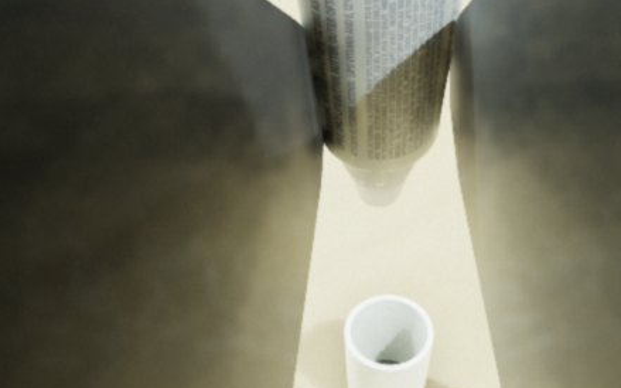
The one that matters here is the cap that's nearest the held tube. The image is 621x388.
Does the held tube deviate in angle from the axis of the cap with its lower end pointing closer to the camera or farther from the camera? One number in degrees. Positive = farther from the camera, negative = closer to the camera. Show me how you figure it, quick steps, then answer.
If it were straight, the held tube would be seen about 45° from end-on
It's seen about 33° from end-on
Its top leans 45 - 33 = 12° closer to the camera, so its lower end points farther from the camera
Final answer: 12

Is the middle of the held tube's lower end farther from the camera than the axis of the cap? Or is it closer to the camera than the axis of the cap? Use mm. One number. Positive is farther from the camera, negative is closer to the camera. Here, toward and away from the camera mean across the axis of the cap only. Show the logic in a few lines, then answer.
Lower end at [378, 189], cap at [389, 331]
Gap along the axis ≈ 30.7 mm
Pushed straight in, it lands at [372, 316]
Its miss has a component of 13.7 px farther from the camera
Scale that way ≈ 4.96 px/mm
Offset = 13.7 / 4.96 = 2.8 mm
Final answer: 2.8

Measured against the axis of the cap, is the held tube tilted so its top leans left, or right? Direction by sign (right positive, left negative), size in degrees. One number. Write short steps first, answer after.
Lower end at [378, 189]
30 mm back along its center line: [381, 48]
If it were straight, that would be at [387, 15]
The difference has a component of 4.0 px left
At about 8.37 px/mm, that's 4.0 / 8.37 = 0.5 mm
Its top leans asin(0.5 / 30) = 1° that way, so its lower end points right
Final answer: -1

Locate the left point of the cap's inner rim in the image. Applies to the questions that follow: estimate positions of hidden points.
[350, 328]

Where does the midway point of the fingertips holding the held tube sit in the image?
[379, 68]

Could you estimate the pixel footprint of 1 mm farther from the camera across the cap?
5.0

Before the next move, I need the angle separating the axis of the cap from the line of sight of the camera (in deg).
35

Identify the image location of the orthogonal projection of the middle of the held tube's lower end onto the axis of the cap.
[398, 204]
